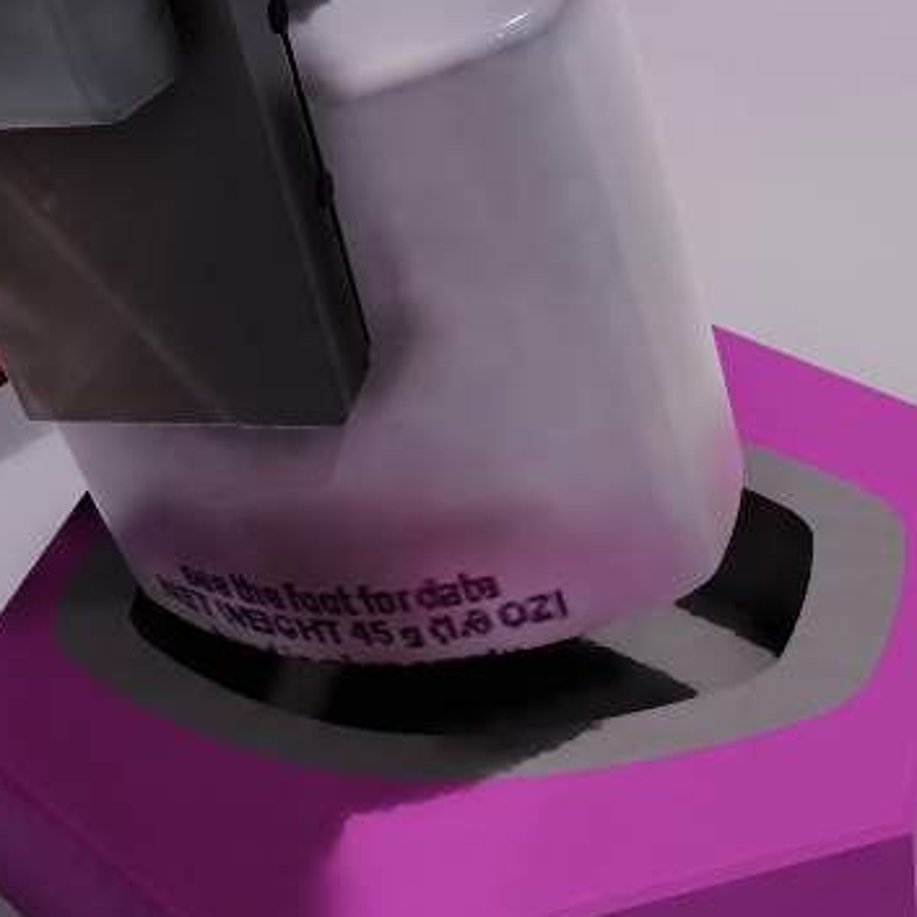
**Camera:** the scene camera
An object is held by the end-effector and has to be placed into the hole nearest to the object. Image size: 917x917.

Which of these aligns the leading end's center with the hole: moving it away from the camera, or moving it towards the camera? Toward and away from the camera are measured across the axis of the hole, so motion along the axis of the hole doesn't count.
away
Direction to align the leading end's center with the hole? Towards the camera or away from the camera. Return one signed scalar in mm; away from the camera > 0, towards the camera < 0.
1.2
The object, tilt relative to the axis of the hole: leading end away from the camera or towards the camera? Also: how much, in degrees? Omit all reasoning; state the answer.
away, 5 degrees
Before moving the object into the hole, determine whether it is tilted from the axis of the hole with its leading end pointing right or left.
right
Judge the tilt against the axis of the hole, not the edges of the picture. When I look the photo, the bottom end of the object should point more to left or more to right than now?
left
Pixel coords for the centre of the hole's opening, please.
[462, 572]
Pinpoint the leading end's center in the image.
[429, 517]
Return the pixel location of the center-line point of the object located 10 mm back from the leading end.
[390, 417]
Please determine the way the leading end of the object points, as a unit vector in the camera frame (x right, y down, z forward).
[0.31, 0.68, 0.66]
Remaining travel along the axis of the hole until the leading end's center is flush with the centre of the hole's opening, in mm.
6.6 mm
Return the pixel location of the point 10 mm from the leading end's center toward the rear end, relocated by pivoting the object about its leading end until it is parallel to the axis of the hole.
[405, 406]
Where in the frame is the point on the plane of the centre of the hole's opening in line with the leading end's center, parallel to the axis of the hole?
[444, 585]
